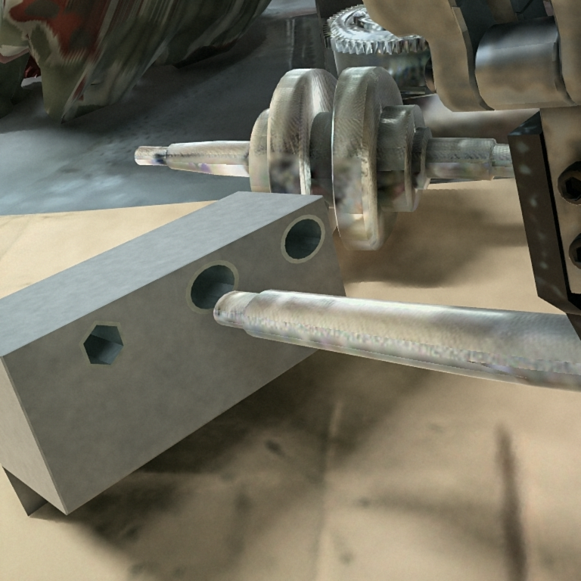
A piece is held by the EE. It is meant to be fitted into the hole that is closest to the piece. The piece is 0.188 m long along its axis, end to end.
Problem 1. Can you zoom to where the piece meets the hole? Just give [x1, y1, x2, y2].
[130, 170, 430, 470]
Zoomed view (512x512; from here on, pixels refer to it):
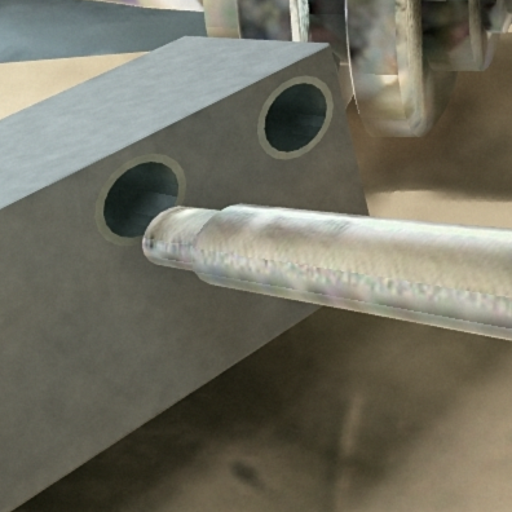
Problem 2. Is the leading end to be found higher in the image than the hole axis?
No
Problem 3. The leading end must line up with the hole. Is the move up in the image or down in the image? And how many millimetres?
Up, 5.0 mm
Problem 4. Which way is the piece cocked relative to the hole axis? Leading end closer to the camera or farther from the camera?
Farther
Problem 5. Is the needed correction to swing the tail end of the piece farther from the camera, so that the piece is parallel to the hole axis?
Yes
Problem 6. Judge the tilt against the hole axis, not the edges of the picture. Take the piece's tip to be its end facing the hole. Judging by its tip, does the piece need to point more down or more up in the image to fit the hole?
up
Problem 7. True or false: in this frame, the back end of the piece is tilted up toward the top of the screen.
True
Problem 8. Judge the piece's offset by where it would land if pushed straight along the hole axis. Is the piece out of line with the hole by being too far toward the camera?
Yes
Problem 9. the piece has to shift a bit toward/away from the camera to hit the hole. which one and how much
away, 4.6 mm
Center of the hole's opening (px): (141, 199)
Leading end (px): (171, 235)
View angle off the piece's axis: 37 degrees
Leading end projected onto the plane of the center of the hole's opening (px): (115, 222)
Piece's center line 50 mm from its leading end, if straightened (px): (385, 286)
